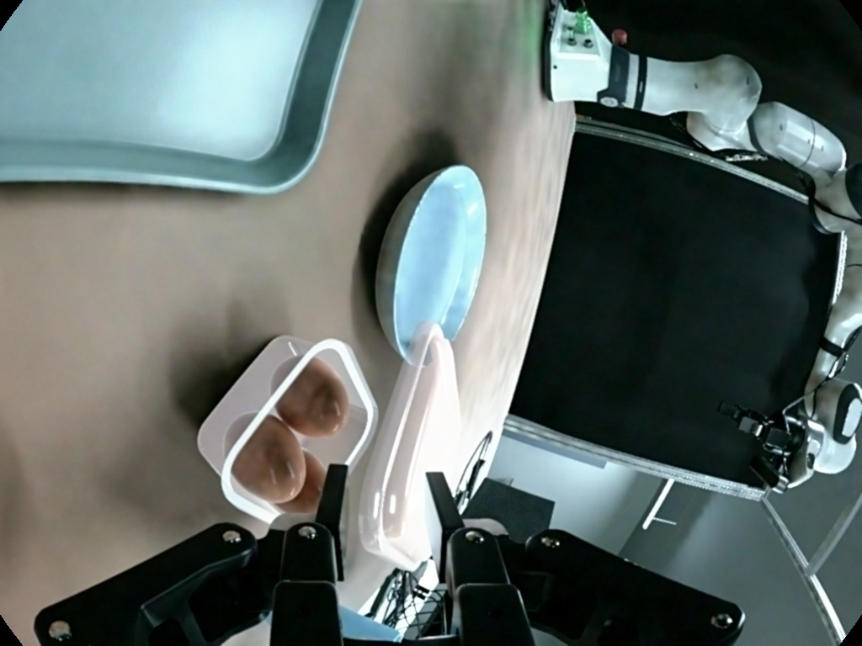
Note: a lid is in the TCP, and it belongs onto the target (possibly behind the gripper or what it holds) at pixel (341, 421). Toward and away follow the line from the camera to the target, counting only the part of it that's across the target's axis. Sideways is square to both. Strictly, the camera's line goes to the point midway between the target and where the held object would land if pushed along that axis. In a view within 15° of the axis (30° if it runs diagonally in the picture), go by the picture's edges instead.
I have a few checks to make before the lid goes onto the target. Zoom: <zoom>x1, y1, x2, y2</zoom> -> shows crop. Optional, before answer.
<zoom>220, 246, 620, 646</zoom>
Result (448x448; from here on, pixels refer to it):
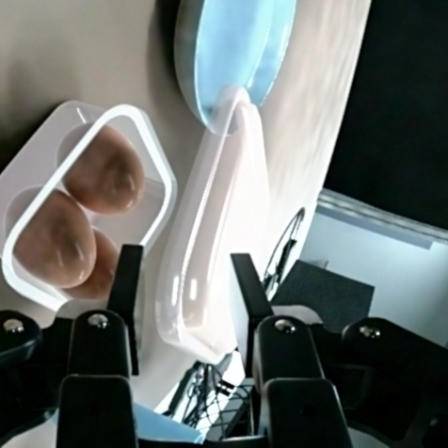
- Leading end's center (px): [218, 236]
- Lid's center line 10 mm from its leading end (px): [242, 240]
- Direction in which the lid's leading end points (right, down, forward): [-0.97, -0.07, 0.24]
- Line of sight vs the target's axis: 61°
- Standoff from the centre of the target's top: 44 mm
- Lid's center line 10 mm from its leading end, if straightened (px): [240, 246]
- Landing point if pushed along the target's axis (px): [134, 196]
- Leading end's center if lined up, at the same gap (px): [220, 237]

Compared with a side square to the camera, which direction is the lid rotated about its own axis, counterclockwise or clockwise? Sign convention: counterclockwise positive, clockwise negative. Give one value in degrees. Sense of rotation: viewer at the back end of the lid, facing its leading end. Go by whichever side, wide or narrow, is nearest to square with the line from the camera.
-22

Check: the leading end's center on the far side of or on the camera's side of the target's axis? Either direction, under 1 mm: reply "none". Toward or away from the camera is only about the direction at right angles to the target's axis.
Camera's side

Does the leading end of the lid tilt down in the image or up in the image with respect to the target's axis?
Down

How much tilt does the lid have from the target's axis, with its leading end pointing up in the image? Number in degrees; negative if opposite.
-15

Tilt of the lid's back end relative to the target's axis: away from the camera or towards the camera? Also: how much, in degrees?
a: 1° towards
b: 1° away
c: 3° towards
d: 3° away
d
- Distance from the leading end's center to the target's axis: 2 mm
